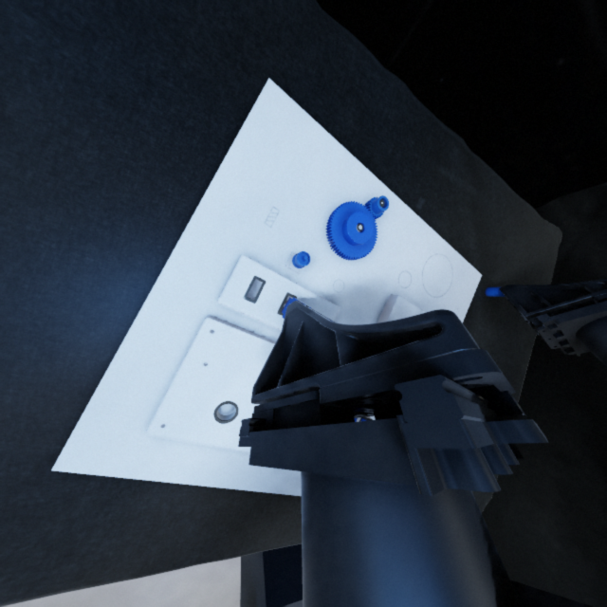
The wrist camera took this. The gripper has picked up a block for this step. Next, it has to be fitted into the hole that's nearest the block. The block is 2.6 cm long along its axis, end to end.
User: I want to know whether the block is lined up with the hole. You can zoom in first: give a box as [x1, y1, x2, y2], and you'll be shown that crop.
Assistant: [240, 250, 340, 350]
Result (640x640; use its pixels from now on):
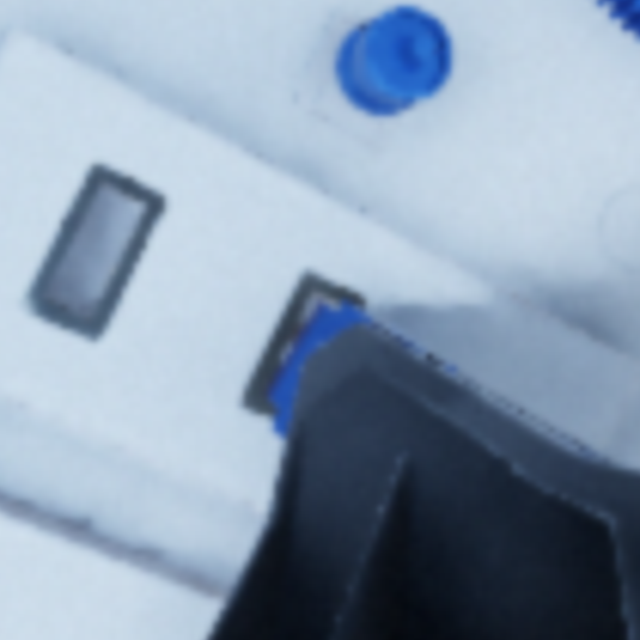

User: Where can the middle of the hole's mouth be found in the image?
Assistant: [314, 357]

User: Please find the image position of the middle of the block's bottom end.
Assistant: [312, 357]

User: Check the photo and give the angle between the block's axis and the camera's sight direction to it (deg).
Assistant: 30°

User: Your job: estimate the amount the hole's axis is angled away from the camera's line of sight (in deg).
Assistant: 15°

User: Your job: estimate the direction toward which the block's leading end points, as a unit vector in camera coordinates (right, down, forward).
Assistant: [-0.45, -0.31, 0.84]

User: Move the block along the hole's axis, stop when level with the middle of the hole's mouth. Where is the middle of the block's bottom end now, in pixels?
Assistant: [301, 353]
